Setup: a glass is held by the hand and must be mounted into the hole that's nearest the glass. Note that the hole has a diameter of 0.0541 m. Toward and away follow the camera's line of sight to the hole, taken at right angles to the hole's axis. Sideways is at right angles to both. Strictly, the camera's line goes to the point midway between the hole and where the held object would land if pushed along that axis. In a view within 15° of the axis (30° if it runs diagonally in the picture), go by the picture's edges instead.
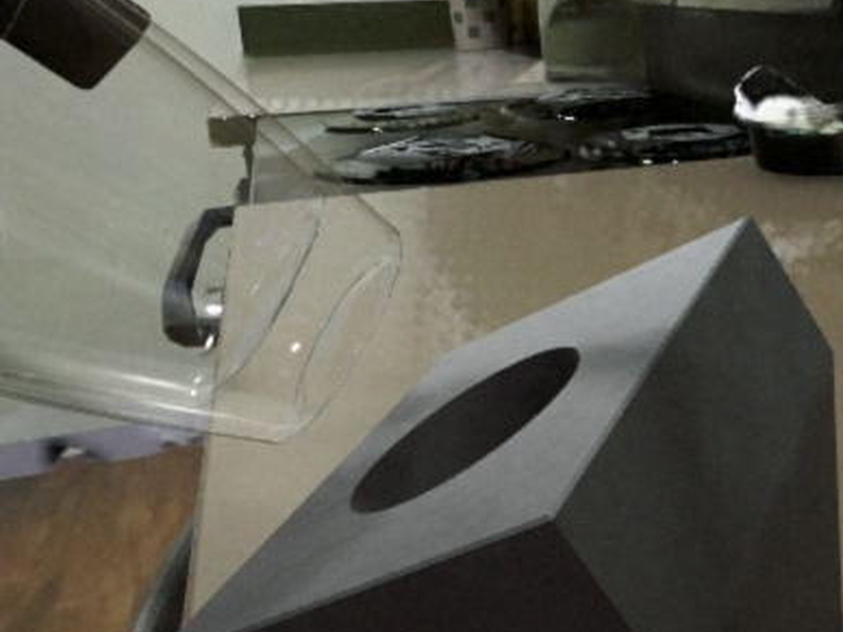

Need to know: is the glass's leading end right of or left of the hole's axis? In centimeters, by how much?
left, 0.91 cm

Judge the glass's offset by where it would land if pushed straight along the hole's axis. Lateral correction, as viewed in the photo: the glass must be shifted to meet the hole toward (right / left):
Right

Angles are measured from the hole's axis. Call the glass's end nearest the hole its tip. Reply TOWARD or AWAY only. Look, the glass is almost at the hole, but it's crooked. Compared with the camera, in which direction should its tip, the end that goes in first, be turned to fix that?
TOWARD

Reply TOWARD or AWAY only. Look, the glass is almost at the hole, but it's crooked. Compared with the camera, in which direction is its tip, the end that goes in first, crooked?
AWAY

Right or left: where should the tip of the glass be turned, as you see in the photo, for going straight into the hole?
left

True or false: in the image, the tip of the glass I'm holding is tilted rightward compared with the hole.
True
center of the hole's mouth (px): (466, 425)
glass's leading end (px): (343, 337)
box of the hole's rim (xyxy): [350, 347, 579, 513]
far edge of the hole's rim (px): (447, 402)
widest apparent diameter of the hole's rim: 276 px
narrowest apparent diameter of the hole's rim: 66 px
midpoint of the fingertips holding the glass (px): (72, 221)
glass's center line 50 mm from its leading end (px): (80, 211)
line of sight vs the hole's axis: 76°
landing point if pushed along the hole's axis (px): (430, 455)
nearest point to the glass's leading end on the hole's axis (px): (383, 309)
